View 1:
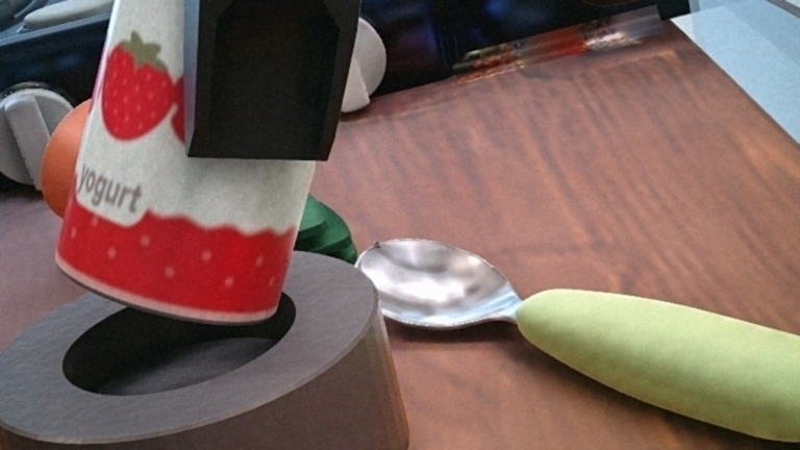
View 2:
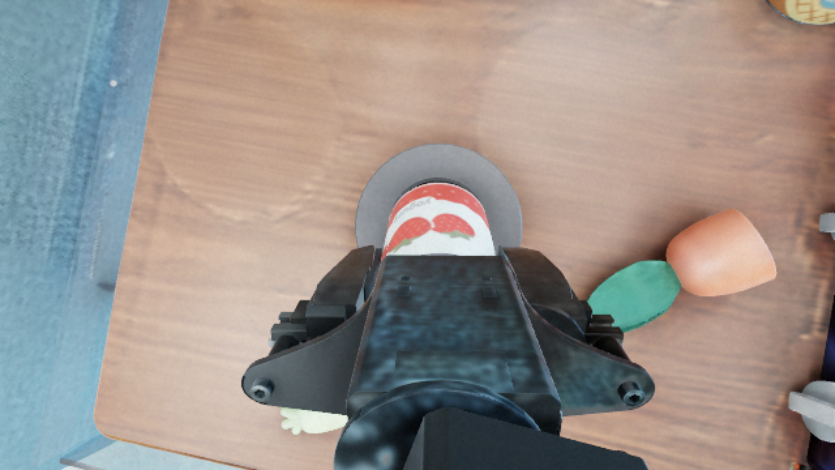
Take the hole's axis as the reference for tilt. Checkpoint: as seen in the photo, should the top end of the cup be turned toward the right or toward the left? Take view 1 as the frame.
left
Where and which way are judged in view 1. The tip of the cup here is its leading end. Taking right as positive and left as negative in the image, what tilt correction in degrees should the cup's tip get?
28°
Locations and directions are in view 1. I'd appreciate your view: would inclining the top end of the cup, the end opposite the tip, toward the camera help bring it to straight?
Yes
